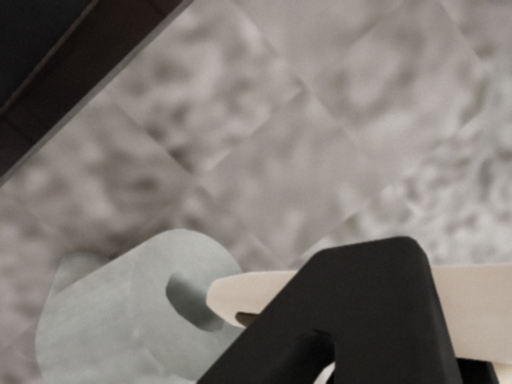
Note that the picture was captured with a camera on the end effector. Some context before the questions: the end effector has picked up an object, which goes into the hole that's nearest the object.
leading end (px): [215, 302]
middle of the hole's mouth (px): [197, 302]
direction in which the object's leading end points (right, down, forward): [-0.69, 0.11, 0.72]
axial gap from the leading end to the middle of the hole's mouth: 7.1 mm
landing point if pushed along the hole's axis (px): [190, 312]
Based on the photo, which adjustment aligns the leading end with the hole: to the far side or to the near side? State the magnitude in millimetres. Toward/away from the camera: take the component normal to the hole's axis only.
far side, 2.2 mm
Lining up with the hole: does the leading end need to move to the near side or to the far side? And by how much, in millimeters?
far side, 2.2 mm
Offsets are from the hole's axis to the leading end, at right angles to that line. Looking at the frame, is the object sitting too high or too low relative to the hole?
Too low
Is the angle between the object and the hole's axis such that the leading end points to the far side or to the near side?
far side
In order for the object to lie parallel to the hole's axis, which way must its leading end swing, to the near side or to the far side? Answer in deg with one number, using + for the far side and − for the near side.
-5
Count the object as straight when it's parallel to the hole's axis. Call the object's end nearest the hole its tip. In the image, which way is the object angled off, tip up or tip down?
Tip up
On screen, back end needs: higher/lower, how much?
Higher, 15°
